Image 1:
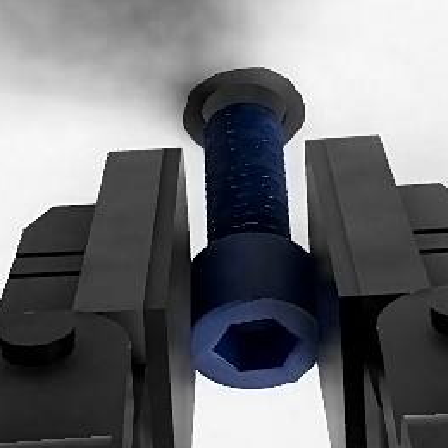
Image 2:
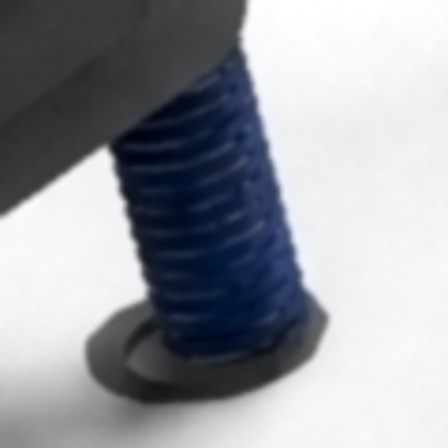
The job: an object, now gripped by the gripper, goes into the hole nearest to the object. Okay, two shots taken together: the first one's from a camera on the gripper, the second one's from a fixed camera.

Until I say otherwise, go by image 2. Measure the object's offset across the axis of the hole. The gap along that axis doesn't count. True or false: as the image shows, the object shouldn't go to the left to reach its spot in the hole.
False

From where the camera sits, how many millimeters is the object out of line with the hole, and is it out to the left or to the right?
1.6 mm, to the right

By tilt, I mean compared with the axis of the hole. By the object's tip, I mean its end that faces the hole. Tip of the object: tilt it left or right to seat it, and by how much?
Left by 2.3°

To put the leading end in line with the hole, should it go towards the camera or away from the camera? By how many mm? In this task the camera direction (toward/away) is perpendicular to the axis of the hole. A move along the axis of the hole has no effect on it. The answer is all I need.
0.3 mm away

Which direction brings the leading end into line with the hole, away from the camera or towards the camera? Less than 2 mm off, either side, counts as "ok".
ok
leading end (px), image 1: (242, 128)
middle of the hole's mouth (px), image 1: (244, 114)
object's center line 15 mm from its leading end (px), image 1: (249, 235)
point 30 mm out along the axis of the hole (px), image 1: (255, 353)
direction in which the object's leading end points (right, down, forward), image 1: [-0.04, -0.57, 0.82]
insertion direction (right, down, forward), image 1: [-0.03, -0.60, 0.80]
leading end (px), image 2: (235, 328)
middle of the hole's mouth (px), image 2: (206, 339)
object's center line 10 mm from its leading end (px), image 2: (193, 166)
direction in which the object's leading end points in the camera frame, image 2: [0.26, 0.85, 0.46]
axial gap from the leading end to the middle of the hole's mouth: 0.5 mm
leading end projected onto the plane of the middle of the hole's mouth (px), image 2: (237, 335)
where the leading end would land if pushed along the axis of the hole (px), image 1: (242, 125)
